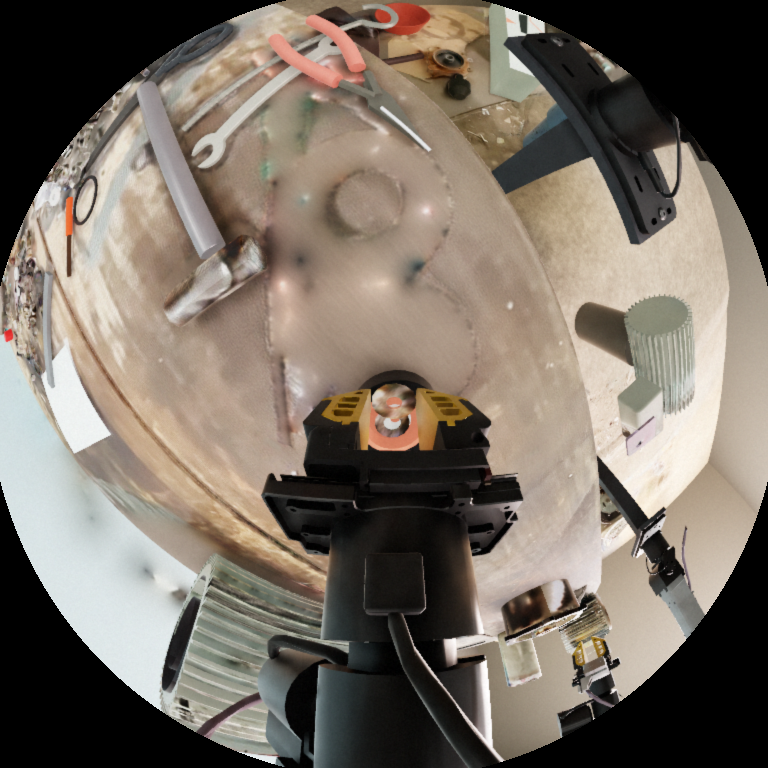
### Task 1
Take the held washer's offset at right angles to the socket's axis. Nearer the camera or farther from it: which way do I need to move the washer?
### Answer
Farther from it.

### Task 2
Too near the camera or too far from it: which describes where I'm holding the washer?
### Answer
Too near the camera.

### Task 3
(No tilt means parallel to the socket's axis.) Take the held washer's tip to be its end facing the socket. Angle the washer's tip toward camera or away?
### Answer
away

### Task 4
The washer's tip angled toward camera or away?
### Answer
toward

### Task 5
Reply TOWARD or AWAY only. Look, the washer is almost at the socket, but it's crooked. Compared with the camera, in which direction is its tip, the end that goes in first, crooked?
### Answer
TOWARD
